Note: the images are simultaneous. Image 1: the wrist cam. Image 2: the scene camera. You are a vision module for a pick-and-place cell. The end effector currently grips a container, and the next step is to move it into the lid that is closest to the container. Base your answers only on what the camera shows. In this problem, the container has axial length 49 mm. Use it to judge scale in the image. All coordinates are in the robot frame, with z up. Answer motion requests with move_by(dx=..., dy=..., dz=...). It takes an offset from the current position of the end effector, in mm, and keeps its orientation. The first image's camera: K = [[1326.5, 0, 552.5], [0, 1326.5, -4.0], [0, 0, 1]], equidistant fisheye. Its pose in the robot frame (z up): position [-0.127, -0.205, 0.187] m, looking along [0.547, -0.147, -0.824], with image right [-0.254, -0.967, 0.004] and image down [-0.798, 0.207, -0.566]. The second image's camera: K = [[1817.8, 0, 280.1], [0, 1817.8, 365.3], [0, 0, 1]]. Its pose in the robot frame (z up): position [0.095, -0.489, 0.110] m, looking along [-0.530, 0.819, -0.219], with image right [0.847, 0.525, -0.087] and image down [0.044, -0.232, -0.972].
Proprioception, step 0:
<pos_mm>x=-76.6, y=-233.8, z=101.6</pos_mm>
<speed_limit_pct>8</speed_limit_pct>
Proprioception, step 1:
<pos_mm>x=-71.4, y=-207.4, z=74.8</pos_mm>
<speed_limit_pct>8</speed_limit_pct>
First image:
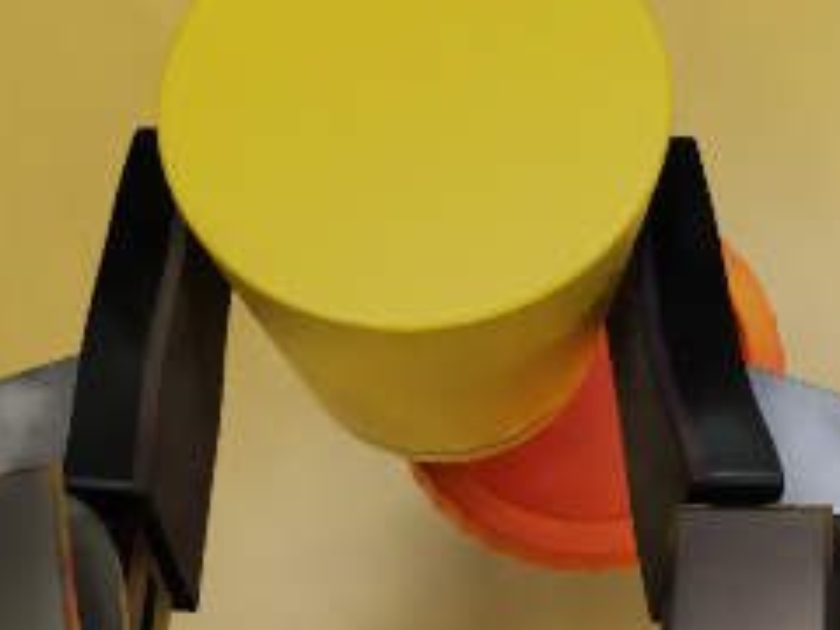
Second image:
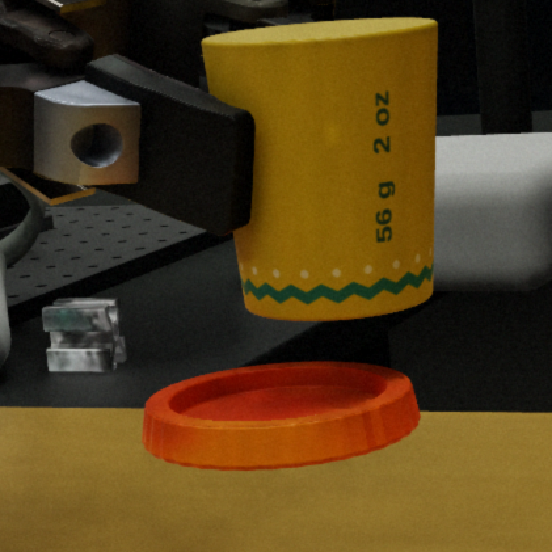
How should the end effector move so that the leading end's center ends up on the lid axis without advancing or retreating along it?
move_by(dx=-4.9, dy=-15.8, dz=0.0)
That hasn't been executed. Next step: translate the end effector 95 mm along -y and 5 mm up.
move_by(dx=0.0, dy=-95.0, dz=5.0)
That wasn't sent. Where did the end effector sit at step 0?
x=-76.6, y=-233.8, z=101.6
